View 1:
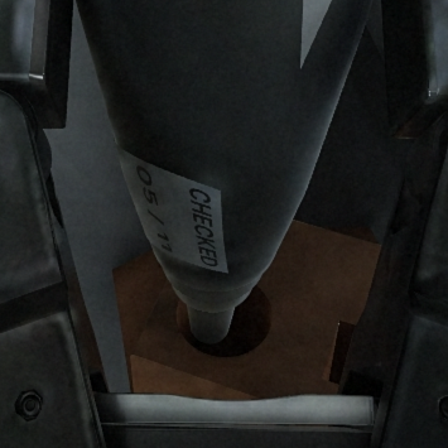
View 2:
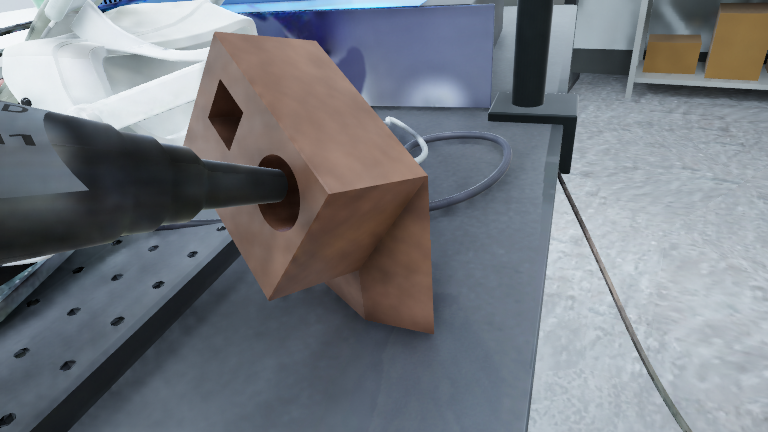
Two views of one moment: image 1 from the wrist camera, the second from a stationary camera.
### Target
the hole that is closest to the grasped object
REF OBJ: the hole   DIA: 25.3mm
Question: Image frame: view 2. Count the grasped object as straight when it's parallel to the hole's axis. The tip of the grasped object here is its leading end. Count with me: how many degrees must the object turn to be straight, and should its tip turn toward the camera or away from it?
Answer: 5 degrees, toward the camera.
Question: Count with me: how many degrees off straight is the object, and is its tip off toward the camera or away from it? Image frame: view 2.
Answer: 5 degrees, away from the camera.
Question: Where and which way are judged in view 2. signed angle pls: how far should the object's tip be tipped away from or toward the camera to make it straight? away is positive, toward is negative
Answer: -5°
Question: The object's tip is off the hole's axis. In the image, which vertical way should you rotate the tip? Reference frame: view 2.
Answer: Up
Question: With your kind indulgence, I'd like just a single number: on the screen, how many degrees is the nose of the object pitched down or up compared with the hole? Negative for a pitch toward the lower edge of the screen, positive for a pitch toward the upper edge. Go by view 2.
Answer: -8°
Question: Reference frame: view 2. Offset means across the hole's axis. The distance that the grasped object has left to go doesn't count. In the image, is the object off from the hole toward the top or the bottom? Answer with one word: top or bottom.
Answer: top
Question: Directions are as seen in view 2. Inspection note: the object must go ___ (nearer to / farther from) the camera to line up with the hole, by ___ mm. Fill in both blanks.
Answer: Farther from, 6.0 mm
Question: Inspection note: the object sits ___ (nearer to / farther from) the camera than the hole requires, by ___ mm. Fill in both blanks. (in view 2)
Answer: Nearer to, 6.0 mm
